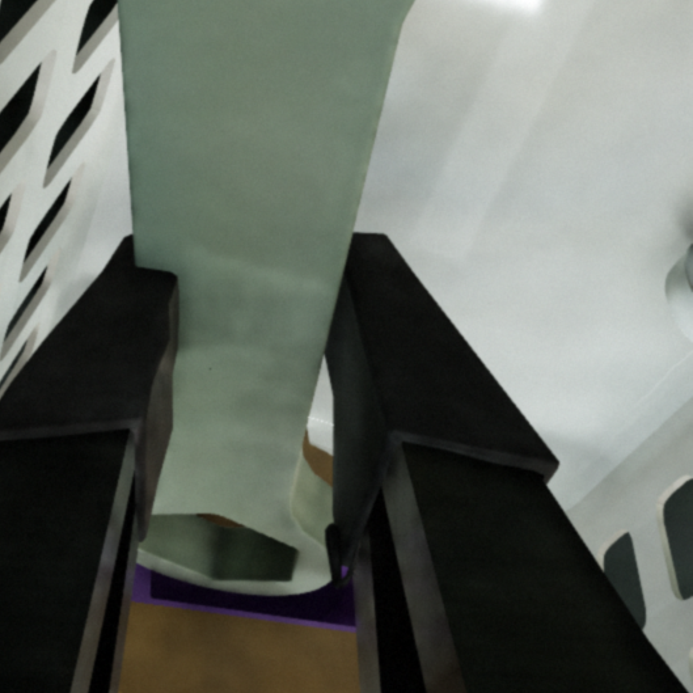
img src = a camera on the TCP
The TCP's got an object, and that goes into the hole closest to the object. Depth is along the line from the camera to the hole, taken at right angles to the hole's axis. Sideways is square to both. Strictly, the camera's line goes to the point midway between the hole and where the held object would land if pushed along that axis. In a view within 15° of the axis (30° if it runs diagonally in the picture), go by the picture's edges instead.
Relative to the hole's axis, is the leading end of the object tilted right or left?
right
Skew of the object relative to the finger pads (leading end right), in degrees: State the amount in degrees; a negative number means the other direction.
0
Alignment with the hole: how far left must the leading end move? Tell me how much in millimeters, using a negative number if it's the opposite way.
-8.4
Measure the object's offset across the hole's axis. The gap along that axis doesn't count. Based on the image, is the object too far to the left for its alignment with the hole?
Yes
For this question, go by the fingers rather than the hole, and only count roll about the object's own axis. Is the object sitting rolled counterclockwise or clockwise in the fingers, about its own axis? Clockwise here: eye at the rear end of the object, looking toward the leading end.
clockwise
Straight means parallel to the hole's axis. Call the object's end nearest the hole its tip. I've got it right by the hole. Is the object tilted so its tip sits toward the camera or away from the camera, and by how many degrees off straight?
Tip away from the camera, 16°
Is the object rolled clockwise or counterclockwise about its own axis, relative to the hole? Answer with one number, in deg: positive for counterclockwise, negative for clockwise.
-11
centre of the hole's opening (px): (262, 583)
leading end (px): (215, 561)
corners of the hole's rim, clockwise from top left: (152, 536), (366, 569), (371, 629), (150, 598)
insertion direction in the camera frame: [-0.29, 0.58, 0.76]
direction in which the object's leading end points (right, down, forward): [-0.02, 0.47, 0.88]
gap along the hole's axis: 2.1 mm
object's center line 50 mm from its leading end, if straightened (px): (330, 386)
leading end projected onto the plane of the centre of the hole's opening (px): (211, 567)
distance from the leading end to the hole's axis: 9.1 mm
